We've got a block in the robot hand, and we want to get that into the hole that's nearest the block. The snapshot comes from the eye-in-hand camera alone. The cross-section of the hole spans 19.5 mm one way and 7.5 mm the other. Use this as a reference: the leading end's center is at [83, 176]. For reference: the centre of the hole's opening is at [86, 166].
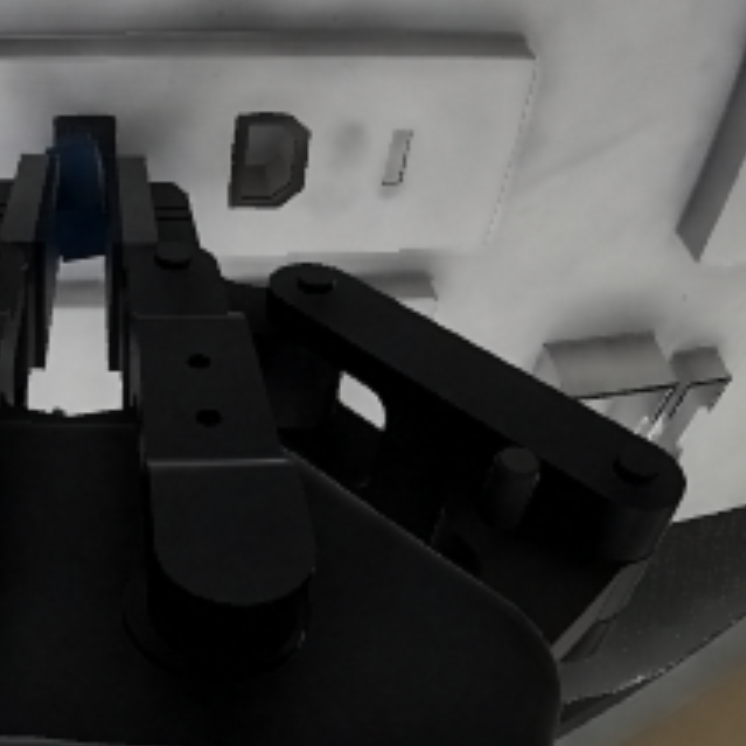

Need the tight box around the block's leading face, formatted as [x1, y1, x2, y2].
[56, 130, 109, 220]

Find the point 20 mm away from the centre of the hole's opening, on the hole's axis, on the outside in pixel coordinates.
[83, 231]

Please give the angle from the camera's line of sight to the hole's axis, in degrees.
36

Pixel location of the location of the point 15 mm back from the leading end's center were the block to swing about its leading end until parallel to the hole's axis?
[81, 225]

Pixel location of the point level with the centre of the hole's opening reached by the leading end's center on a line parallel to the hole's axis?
[83, 166]

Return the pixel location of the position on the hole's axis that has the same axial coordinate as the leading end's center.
[85, 176]

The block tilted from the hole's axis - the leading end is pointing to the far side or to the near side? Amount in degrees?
15° to the far side

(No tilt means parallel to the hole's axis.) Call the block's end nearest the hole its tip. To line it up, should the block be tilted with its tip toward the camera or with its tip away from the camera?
Tilt it 15° with its tip toward the camera.

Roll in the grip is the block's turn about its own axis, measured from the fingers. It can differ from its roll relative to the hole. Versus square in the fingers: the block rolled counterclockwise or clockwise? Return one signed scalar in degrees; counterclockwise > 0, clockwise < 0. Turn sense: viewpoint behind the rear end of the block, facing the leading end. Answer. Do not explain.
13

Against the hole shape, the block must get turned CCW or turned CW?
CW

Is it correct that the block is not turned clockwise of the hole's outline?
Yes

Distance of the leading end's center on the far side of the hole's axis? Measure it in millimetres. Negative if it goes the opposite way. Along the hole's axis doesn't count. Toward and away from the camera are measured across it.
0.1

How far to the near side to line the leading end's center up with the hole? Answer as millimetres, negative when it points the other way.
0.1
